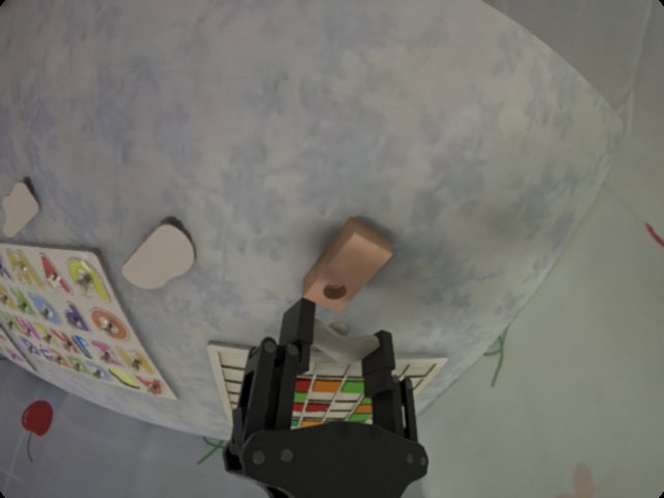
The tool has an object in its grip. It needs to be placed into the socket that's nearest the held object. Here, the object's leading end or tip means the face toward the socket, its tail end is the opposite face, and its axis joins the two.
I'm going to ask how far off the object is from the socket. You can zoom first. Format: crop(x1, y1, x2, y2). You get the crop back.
crop(290, 260, 400, 370)
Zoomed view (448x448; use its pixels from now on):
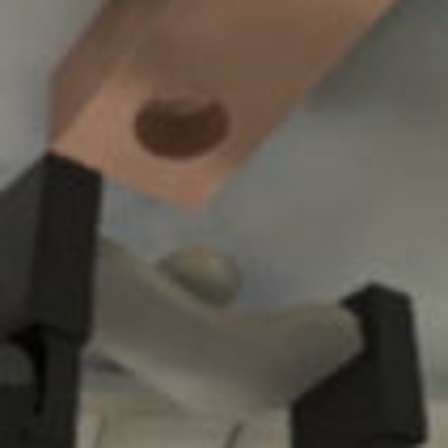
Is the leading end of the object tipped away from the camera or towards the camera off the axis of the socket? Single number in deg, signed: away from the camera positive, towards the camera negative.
0
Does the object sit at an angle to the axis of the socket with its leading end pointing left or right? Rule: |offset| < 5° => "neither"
neither
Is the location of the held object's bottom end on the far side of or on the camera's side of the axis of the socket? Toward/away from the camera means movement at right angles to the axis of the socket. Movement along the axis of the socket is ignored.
far side
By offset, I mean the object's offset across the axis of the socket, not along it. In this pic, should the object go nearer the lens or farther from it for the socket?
Nearer
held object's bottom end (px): [192, 263]
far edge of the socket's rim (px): [184, 159]
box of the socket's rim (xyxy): [132, 90, 229, 159]
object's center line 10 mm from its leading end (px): [199, 323]
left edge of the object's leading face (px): [152, 267]
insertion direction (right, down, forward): [-0.06, -0.58, 0.81]
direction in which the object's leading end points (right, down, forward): [-0.07, -0.58, 0.81]
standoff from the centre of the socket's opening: 22.8 mm
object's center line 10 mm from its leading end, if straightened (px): [198, 323]
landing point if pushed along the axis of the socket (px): [180, 144]
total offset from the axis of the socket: 3.8 mm
